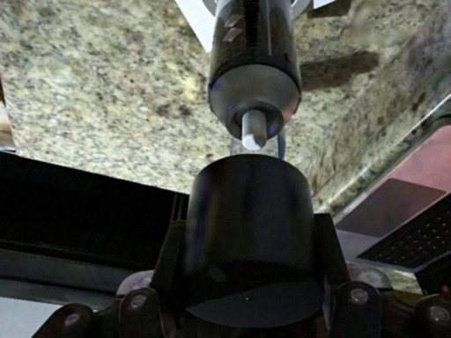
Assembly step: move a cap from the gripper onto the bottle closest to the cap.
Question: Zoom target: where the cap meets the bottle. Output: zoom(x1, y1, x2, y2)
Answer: zoom(130, 88, 380, 338)
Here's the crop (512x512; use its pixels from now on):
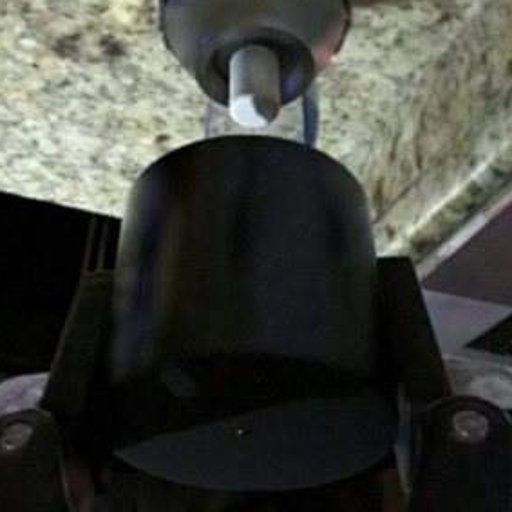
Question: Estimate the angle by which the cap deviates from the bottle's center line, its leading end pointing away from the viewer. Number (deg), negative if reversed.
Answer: +7
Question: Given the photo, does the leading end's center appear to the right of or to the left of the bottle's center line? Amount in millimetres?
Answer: left, 1.9 mm
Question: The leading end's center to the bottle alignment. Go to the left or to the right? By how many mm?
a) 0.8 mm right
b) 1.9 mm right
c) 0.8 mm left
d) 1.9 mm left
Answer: b
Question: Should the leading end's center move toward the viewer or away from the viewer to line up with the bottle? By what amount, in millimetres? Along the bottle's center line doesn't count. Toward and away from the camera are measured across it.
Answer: away, 0.3 mm
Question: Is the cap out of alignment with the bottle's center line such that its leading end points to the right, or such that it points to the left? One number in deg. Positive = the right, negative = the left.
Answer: 0
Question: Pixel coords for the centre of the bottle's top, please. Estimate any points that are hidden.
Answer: [254, 113]
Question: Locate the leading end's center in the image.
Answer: [245, 222]
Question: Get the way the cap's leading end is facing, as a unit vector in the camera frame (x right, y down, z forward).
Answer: [0.05, -0.71, 0.70]
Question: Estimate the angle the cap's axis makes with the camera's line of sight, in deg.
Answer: 50°
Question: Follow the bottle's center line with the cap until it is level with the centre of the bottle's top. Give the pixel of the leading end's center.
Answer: [246, 112]
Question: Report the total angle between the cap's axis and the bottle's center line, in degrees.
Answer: 7°
